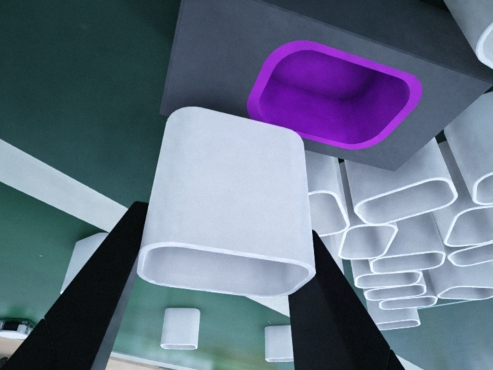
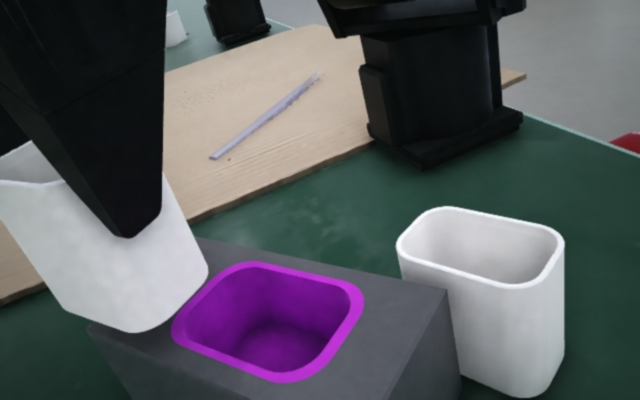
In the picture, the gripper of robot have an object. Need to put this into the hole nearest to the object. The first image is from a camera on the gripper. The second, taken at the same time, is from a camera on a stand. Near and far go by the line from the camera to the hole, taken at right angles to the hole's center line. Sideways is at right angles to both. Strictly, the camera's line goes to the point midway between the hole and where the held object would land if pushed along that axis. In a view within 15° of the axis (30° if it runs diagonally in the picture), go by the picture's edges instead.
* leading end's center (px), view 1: (232,146)
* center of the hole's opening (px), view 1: (332,103)
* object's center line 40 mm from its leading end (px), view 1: (225,267)
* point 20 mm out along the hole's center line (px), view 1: (341,149)
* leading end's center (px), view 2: (135,287)
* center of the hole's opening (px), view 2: (264,312)
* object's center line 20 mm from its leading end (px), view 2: (100,228)
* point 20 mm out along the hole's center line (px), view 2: (240,255)
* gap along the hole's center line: 15 mm
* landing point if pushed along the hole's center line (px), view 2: (157,325)
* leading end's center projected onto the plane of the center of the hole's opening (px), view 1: (234,113)
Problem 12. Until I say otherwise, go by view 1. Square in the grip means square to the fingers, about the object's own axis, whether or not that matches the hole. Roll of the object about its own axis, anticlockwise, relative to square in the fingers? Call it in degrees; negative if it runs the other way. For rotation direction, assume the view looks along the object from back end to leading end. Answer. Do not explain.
-1
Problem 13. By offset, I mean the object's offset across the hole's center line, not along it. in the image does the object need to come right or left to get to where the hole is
right
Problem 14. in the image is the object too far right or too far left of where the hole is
too far left
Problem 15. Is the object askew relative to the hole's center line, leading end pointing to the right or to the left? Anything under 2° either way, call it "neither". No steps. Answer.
neither
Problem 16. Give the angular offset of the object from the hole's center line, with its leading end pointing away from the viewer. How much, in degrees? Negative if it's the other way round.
0
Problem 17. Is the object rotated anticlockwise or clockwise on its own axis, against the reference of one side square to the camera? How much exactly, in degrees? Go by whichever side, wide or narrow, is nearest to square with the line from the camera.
clockwise, 13°
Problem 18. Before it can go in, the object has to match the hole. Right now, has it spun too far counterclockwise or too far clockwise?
counterclockwise
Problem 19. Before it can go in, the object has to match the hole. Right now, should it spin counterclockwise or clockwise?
clockwise
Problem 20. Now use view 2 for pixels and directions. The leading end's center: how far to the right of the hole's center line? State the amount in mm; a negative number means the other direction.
-27
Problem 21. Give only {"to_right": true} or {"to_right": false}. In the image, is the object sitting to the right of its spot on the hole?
{"to_right": false}
